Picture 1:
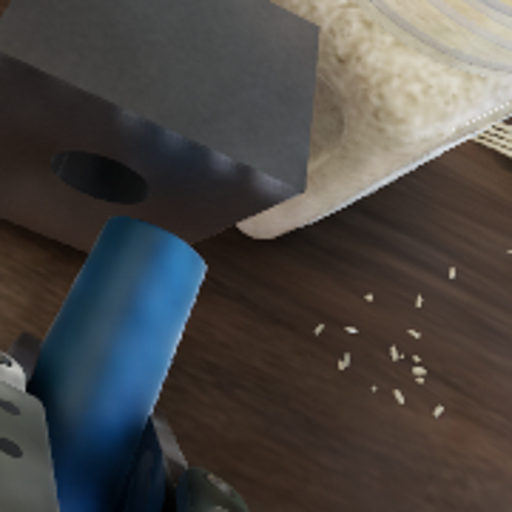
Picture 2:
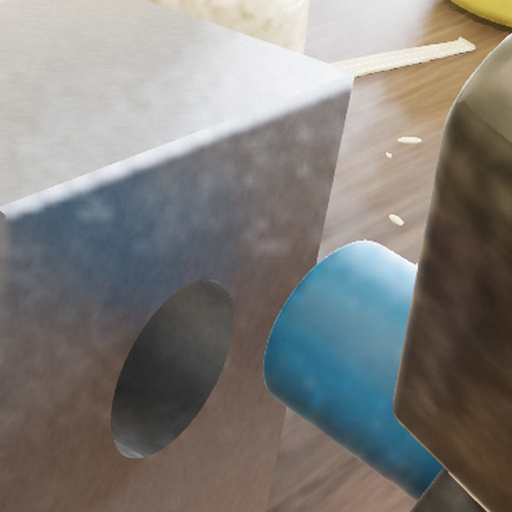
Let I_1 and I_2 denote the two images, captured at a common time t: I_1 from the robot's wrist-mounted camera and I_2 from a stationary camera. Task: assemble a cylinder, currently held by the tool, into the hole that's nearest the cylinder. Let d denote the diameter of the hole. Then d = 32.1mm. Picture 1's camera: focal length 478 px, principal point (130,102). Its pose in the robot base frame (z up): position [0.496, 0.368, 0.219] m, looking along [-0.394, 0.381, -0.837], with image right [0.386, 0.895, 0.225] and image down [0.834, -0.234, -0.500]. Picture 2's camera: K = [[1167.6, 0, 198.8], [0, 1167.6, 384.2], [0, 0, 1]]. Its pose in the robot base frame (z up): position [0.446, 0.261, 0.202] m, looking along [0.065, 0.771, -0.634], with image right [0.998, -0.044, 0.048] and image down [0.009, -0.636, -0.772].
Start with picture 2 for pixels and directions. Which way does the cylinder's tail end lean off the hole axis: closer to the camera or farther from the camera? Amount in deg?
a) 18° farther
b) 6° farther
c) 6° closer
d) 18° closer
c
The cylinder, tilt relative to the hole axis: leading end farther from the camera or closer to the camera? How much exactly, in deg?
Farther, 6°
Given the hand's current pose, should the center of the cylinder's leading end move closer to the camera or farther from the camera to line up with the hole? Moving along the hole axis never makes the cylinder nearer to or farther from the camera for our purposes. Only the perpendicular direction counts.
Closer
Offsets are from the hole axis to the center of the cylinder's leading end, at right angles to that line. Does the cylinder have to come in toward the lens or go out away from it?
in
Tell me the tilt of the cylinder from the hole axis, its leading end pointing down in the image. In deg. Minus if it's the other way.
-8
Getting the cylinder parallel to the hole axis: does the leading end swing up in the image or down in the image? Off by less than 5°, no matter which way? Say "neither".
Down
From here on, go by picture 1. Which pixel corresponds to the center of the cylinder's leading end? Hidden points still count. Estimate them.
(155,244)
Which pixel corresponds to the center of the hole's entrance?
(99,179)
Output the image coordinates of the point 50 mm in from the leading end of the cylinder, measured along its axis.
(65,440)
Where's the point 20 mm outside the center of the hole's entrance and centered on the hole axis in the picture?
(77,241)
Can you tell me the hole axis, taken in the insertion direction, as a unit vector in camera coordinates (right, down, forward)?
[0.28, -0.79, 0.55]
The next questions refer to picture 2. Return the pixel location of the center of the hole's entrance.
(175,370)
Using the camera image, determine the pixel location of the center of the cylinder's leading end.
(325,320)
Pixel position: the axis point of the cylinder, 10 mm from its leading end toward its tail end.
(370,351)
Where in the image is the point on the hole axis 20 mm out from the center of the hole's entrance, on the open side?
(275,423)
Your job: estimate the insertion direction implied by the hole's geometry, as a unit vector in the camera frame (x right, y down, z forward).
[-0.79, -0.42, 0.45]
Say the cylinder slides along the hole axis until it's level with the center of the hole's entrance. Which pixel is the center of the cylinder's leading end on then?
(251,286)
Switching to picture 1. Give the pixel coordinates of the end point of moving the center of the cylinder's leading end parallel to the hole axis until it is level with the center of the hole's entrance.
(168,196)
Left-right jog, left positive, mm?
21.3 mm
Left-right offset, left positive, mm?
-21.3 mm
